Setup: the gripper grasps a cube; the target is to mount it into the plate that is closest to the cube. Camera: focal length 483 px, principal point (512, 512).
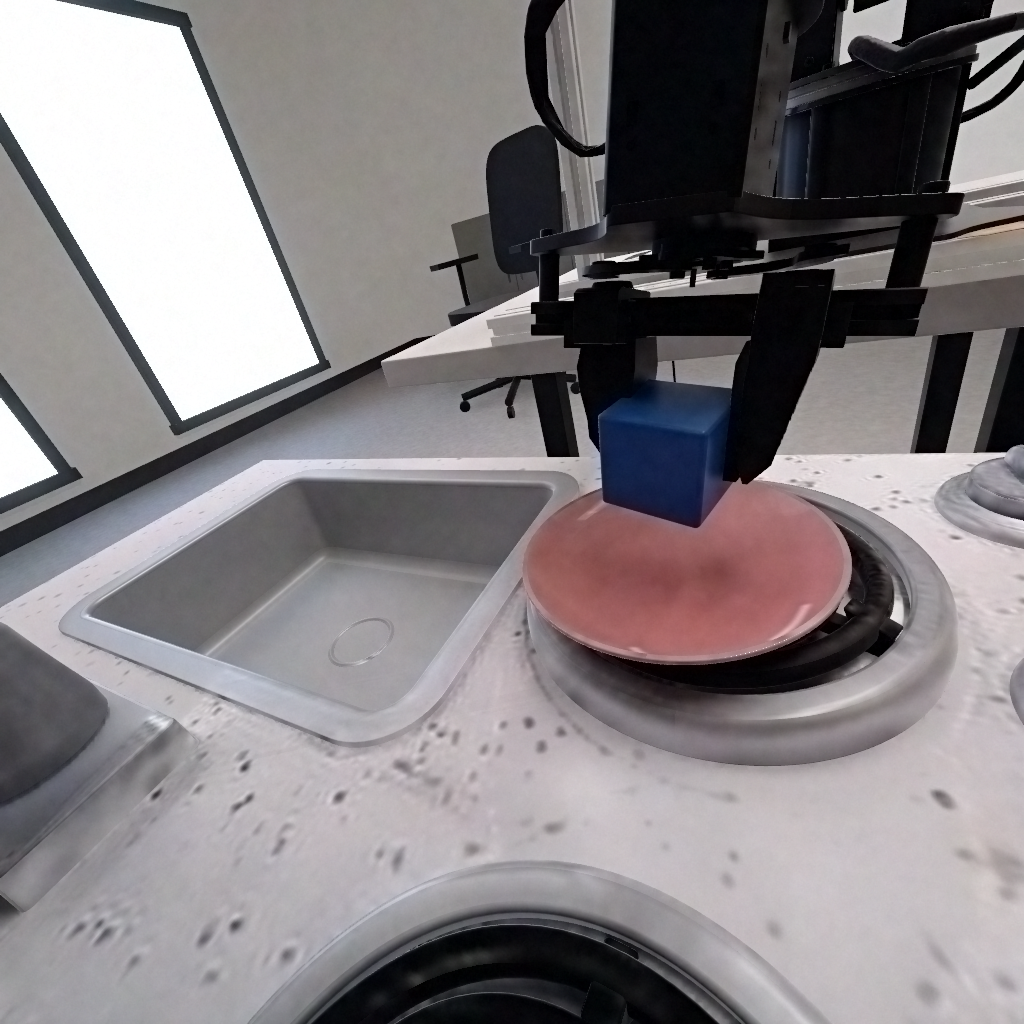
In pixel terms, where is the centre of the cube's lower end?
(668, 491)
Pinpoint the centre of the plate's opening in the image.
(669, 543)
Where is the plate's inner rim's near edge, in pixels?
(677, 653)
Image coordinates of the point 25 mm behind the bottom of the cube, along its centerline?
(671, 416)
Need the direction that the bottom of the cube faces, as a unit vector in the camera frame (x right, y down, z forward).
[0.15, 0.82, 0.56]
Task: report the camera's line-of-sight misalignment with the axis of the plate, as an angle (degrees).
54.5°
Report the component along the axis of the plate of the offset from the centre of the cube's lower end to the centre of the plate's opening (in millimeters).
19.1 mm
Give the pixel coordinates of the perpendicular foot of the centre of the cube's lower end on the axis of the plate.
(665, 493)
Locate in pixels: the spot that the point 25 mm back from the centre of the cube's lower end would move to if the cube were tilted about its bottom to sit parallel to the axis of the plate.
(662, 415)
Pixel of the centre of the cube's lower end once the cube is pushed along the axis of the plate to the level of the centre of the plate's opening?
(672, 542)
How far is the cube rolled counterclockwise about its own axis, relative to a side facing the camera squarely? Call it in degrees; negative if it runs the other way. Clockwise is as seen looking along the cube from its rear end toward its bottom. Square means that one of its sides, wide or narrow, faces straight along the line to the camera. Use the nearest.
-23.6
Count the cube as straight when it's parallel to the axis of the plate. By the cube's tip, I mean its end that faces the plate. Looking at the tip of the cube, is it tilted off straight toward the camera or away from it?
Away
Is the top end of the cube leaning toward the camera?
Yes
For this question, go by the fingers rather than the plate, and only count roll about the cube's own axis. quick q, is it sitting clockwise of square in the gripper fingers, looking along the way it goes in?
yes
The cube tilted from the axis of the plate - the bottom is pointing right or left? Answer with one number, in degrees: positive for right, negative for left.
-5.2
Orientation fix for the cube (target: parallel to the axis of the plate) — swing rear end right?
no
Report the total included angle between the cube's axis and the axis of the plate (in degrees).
6.3°
